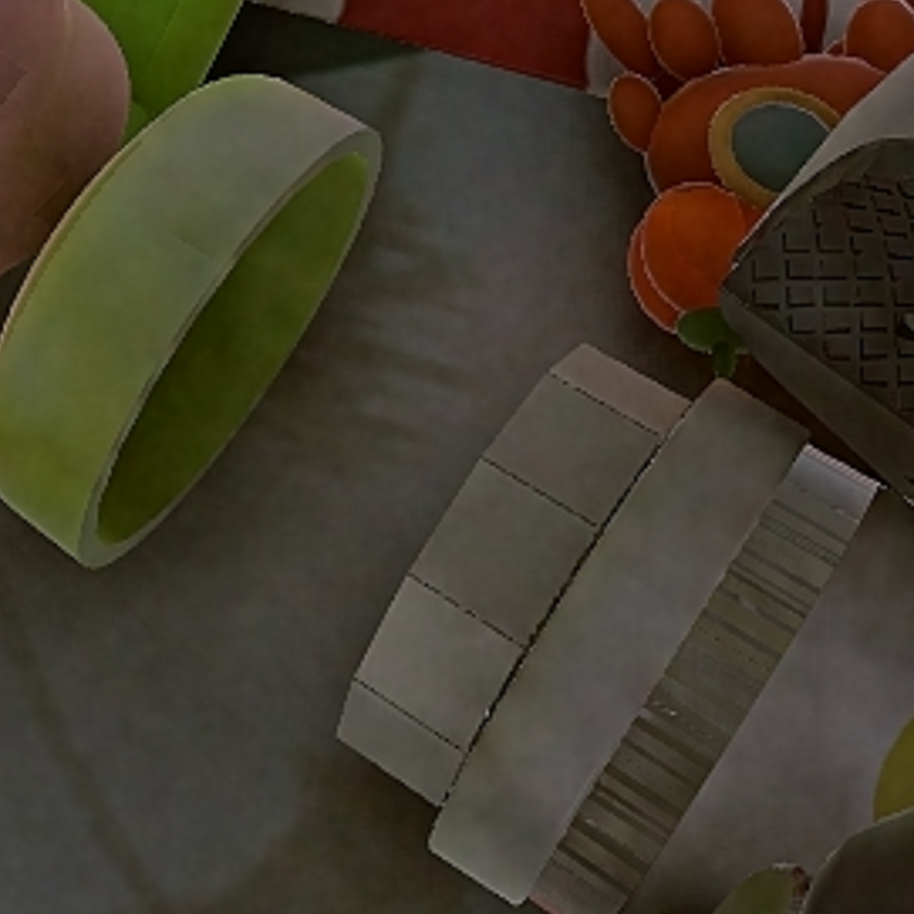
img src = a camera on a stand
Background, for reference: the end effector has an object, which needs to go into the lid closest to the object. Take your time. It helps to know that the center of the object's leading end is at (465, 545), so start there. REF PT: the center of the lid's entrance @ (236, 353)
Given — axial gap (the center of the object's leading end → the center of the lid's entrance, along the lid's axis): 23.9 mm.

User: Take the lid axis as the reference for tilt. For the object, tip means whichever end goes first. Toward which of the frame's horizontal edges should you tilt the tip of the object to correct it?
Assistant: Toward the top edge
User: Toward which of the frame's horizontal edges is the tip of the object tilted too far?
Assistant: Toward the bottom edge
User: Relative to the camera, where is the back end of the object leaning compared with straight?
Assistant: Toward the camera
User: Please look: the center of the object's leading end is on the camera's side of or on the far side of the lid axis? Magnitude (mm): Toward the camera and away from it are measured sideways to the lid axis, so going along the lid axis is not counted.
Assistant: 2 mm to the far side
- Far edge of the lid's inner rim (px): (269, 378)
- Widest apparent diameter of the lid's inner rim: 466 px
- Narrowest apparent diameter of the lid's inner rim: 95 px
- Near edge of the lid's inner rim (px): (192, 321)
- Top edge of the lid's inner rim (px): (366, 160)
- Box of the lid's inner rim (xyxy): [99, 155, 367, 544]
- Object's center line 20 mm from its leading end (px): (696, 688)
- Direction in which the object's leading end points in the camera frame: [-0.79, -0.49, 0.38]
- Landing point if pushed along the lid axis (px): (222, 380)
